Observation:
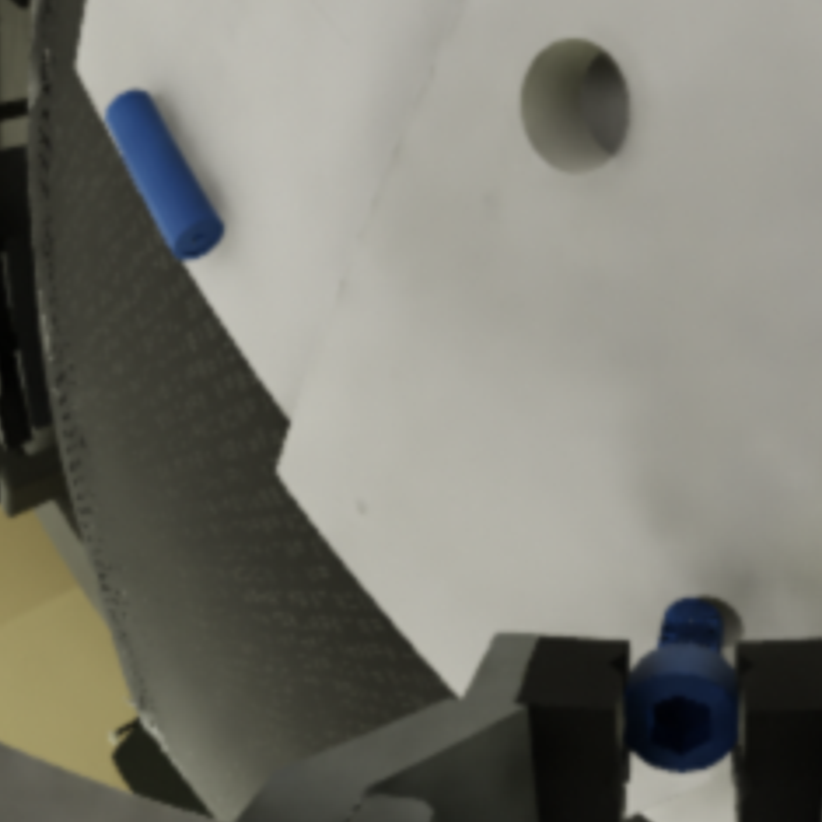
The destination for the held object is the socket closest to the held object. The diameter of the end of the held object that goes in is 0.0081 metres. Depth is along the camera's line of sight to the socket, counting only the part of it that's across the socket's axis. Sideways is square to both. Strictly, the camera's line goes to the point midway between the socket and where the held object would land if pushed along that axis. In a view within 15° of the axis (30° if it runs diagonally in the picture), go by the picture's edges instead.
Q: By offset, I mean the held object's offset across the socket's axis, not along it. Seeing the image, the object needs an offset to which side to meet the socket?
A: The right

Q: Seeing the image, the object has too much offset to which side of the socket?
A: The left

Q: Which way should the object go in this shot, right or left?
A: It should go right.

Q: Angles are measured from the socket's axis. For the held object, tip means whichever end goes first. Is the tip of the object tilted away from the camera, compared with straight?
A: Yes

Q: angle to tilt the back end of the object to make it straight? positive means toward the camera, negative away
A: -28°

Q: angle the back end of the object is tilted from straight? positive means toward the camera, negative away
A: +28°

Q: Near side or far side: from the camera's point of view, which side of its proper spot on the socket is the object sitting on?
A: Near side

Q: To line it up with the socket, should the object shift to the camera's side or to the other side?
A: the other side

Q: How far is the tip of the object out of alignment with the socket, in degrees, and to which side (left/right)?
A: 13 degrees, left

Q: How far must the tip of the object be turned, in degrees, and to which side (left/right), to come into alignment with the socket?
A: 13 degrees, right
